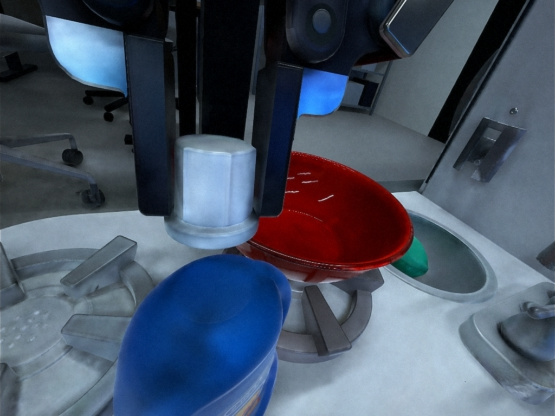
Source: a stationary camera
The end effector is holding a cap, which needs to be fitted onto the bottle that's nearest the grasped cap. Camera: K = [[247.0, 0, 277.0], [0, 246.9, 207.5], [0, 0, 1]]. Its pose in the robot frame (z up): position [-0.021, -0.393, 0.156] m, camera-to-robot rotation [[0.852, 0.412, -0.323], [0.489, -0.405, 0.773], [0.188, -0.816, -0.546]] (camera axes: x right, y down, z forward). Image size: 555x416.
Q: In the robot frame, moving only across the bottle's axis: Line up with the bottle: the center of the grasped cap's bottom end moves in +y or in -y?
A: -y

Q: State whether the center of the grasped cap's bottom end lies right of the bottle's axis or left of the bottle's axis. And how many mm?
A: left, 2 mm

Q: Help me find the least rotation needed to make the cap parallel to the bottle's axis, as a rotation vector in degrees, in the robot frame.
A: [5, 6, 0]

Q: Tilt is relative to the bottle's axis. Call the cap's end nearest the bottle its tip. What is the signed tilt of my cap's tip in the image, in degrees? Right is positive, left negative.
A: 1.6°

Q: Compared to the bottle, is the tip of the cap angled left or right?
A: Right.

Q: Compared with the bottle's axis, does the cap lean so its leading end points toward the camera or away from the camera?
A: toward

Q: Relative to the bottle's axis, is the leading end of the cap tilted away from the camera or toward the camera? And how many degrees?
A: toward, 7.9°

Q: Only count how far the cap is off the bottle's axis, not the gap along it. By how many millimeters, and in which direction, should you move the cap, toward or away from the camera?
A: 9 mm toward the camera

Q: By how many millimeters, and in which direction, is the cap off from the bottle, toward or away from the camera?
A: 9 mm away from the camera
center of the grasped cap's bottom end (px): (213, 223)
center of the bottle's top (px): (214, 286)
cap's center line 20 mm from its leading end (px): (215, 156)
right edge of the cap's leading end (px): (257, 224)
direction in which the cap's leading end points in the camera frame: [-0.14, 0.89, 0.44]

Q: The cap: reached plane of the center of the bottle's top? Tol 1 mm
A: no
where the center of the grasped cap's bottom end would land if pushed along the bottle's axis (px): (211, 265)
